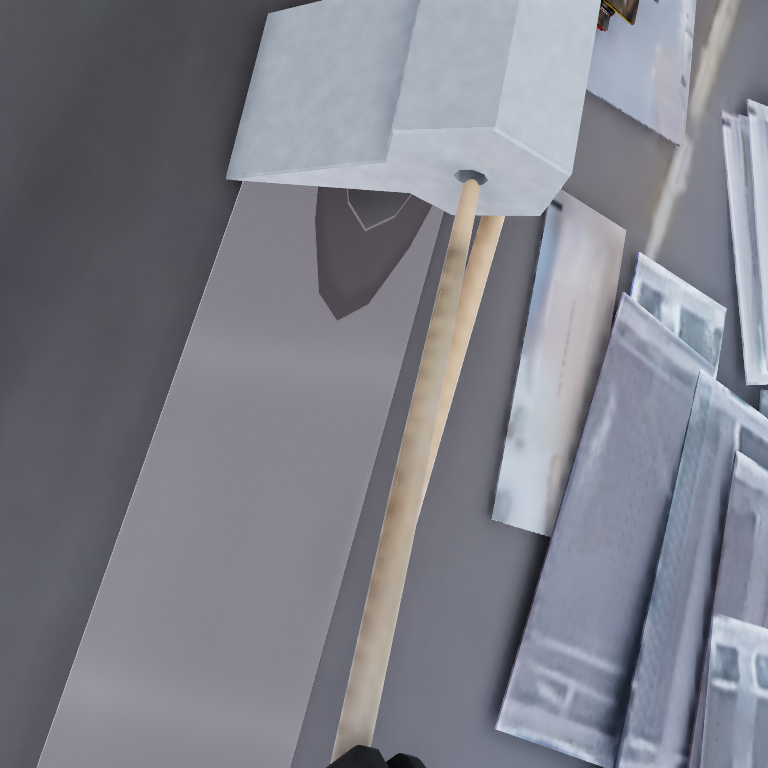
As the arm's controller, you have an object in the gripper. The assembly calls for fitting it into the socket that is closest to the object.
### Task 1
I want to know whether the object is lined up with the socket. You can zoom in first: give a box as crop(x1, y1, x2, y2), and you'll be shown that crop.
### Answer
crop(340, 80, 570, 310)
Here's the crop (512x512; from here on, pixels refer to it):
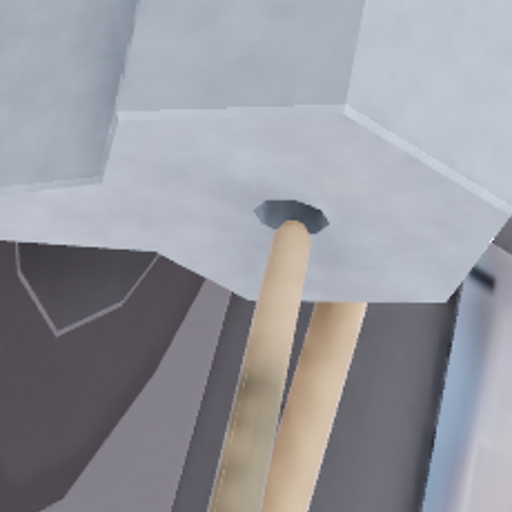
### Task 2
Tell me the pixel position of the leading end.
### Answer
(294, 227)
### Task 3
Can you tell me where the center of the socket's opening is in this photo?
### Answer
(291, 217)
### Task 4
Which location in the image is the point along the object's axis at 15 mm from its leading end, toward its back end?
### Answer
(260, 386)
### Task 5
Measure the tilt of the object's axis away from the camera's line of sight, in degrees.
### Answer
56
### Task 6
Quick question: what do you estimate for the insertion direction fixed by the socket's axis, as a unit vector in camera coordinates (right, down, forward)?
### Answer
[0.20, -0.96, 0.21]
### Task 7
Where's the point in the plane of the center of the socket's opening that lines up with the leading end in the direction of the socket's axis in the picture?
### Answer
(298, 205)
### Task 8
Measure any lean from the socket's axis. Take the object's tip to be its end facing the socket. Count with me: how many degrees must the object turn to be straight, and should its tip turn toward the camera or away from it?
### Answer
8 degrees, toward the camera.
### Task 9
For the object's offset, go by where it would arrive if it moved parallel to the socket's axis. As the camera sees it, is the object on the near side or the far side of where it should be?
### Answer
the near side
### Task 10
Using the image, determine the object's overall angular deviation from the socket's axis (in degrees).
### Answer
8
